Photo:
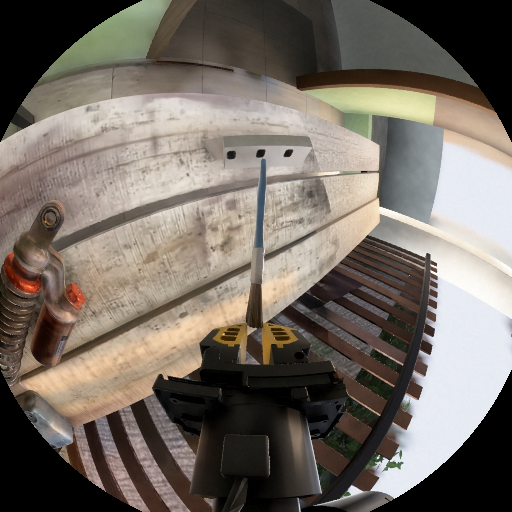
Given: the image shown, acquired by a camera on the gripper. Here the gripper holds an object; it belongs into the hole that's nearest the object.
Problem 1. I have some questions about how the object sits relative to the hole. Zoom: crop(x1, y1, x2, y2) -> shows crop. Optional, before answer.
crop(200, 110, 300, 210)
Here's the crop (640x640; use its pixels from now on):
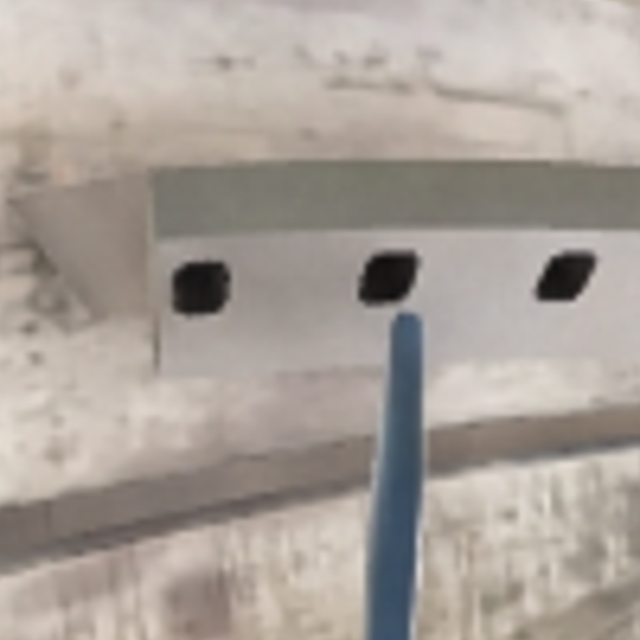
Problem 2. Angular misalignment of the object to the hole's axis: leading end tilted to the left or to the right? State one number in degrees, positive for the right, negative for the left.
12
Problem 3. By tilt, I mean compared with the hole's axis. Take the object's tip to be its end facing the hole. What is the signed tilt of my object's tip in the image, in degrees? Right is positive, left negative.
12°
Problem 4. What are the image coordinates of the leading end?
[407, 312]
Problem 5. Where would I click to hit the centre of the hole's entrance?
[388, 278]
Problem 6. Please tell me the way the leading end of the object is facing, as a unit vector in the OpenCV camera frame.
[0.06, -0.99, 0.10]
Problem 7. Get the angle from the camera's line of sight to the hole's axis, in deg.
54 degrees
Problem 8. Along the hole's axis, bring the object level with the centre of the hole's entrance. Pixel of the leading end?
[399, 276]
